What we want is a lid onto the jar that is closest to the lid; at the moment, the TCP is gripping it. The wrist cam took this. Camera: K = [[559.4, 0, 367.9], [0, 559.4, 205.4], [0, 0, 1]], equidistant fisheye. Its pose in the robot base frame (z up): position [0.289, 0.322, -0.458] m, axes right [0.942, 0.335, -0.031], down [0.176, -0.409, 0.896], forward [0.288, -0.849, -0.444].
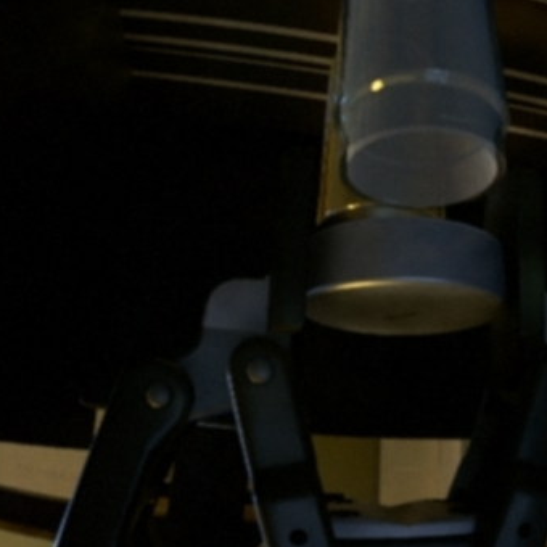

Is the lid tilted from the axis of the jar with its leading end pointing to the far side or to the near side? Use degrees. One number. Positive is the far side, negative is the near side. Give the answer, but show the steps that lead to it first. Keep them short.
If it were straight, the lid would be seen about 69° from end-on
It's seen about 70° from end-on
Its back end leans 70 - 69 = 1° to the far side, so its leading end points to the near side
Final answer: -1
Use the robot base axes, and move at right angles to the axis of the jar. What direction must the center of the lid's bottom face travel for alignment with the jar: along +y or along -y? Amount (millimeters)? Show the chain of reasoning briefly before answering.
Move right ≈ 4.5 mm, along [0.92, 0.40, 0.00]
Move to the far side ≈ -2.5 mm, along [0.40, -0.92, 0.00]
y: 4.5 × 0.4 + -2.5 × -0.92 = 4.1 mm
Final answer: 4.1 mm +y
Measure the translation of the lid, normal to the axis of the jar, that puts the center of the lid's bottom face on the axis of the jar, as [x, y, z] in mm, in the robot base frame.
[3.1, 4.1, 0.0]
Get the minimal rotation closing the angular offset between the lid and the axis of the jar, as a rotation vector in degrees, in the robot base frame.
[-1, -1, 0]
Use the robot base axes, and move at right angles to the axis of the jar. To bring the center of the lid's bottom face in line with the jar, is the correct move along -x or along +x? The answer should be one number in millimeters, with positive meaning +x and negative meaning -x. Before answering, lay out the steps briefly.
Move right ≈ 4.5 mm, along [0.92, 0.40, 0.00]
Move to the far side ≈ -2.5 mm, along [0.40, -0.92, 0.00]
x: 4.5 × 0.92 + -2.5 × 0.4 = 3.1 mm
Final answer: +3.1
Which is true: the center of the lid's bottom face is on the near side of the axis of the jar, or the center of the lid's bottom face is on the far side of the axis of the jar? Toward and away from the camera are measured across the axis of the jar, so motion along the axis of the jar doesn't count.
far side
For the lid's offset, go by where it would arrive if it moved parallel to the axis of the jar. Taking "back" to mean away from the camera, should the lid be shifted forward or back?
forward
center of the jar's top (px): [421, 132]
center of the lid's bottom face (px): [402, 256]
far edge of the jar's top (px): [420, 175]
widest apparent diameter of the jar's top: 174 px
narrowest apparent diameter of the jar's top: 97 px
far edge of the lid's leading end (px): [403, 285]
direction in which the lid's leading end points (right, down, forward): [0.03, -0.91, 0.42]
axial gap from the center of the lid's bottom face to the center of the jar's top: 30.9 mm
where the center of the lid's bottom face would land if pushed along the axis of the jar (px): [402, 138]
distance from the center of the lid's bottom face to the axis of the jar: 5.1 mm
